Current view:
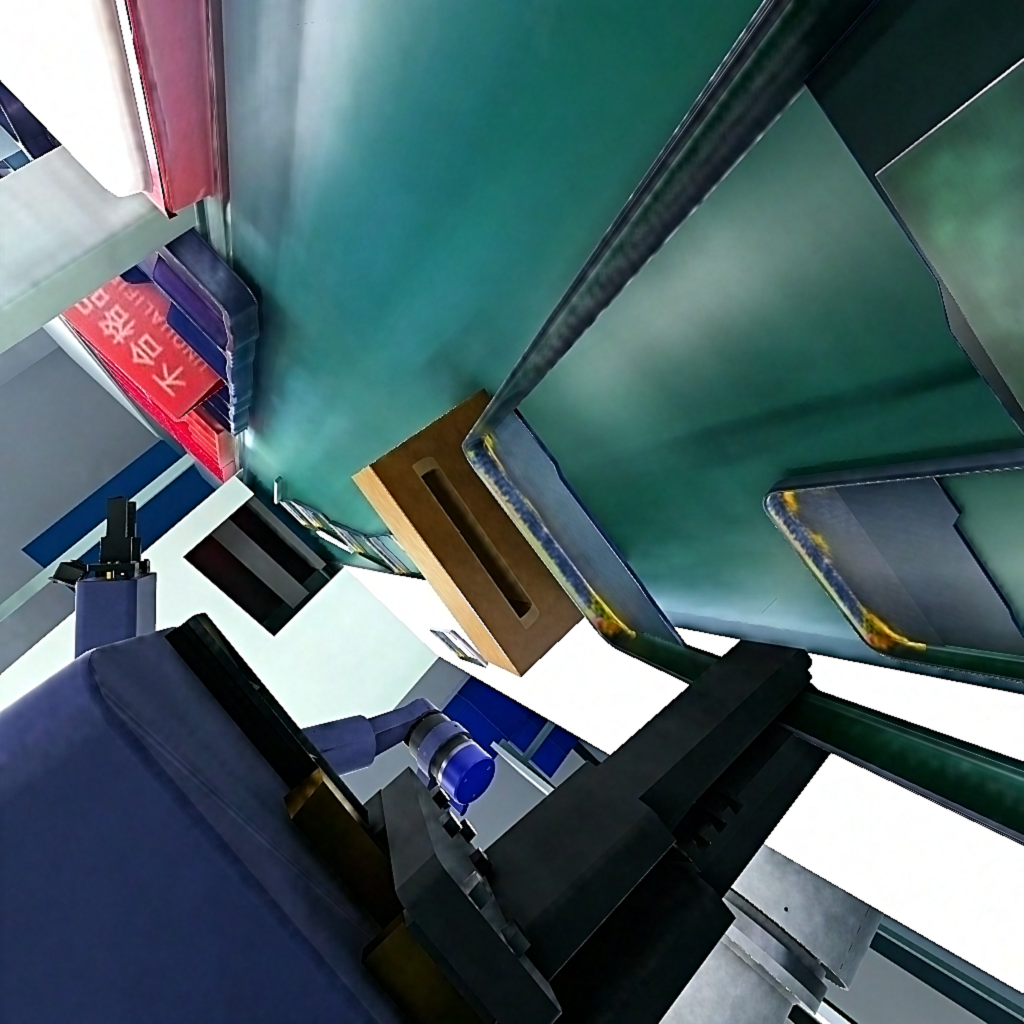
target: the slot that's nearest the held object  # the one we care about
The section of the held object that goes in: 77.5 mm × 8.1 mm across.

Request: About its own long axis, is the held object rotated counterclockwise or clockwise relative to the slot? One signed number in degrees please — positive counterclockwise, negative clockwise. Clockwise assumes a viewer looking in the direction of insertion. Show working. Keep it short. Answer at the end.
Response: Across its leading end, its midline runs from (476, 453) to (606, 626)
Matched to the slot, that would run from (477, 452) to (605, 627)
So it's rolled about 1° counterclockwise
Answer: 1
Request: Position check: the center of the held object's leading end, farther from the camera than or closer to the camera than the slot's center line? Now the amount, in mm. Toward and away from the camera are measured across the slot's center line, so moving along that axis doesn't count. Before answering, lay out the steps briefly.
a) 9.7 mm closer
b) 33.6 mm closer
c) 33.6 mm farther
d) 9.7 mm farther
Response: Leading end at (542, 541), slot at (479, 543)
Gap along the axis ≈ 78.9 mm
Pushed straight in, it lands at (458, 542)
Its miss has a component of 20.8 px closer to the camera
Scale that way ≈ 2.14 px/mm
Offset = 20.8 / 2.14 = 9.7 mm
Answer: a
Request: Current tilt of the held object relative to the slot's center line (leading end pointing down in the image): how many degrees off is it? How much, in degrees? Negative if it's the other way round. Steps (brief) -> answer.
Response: Leading end at (542, 541)
50 mm back along its center line: (596, 540)
If it were straight, that would be at (640, 540)
The difference has a component of 0.0 px up in the image
At about 4.31 px/mm, that's 0.0 / 4.31 = 0.0 mm
Its tail end leans asin(0.0 / 50) = 0° that way
Answer: 0
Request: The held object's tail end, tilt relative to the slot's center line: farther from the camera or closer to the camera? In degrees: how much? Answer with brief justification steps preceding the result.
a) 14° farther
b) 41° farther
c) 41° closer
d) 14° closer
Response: If it were straight, the held object would be seen about 28° from end-on
It's seen about 14° from end-on
Its tail end leans 28 - 14 = 14° closer to the camera, so its leading end points farther from the camera
Answer: d
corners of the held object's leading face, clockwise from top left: (466, 460), (486, 446), (615, 619), (597, 634)
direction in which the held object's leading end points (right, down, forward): [-0.19, 0.05, 0.98]
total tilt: 13°
